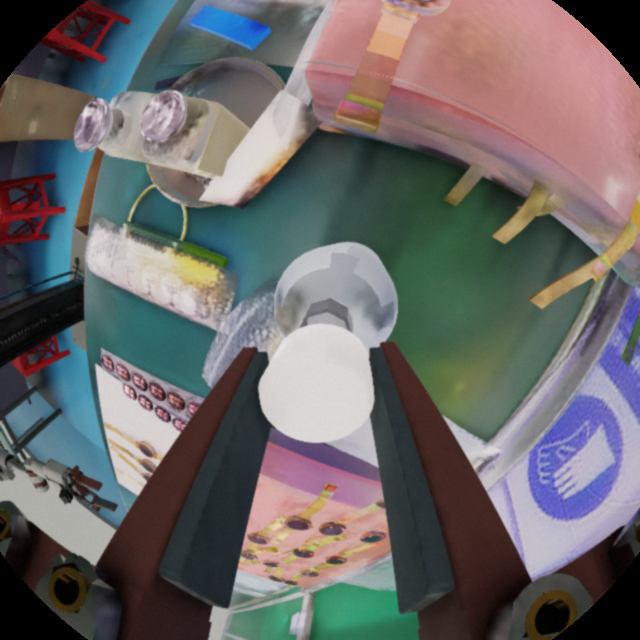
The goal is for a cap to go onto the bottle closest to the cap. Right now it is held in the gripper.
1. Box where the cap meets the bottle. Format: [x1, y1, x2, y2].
[240, 230, 440, 430]
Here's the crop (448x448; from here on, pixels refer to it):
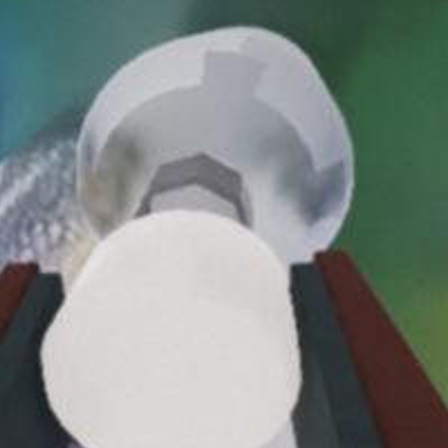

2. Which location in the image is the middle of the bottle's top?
(191, 235)

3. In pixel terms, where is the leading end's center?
(183, 308)

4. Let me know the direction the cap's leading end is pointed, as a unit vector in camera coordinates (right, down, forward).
[0.04, -0.37, 0.93]

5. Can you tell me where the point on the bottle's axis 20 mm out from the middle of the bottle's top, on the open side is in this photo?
(179, 287)

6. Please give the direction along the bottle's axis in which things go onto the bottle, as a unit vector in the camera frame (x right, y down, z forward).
[0.11, -0.35, 0.93]

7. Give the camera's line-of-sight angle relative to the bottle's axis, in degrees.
24 deg

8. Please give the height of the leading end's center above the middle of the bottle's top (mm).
35.2 mm

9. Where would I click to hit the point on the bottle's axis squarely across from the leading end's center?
(167, 341)

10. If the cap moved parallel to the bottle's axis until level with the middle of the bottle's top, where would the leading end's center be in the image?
(203, 209)

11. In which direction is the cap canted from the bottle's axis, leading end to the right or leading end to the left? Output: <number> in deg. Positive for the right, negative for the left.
-4

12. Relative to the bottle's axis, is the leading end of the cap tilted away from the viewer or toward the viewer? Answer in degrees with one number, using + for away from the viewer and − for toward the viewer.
0

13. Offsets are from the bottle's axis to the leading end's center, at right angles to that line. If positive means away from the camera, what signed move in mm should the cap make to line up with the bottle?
+5.6 mm
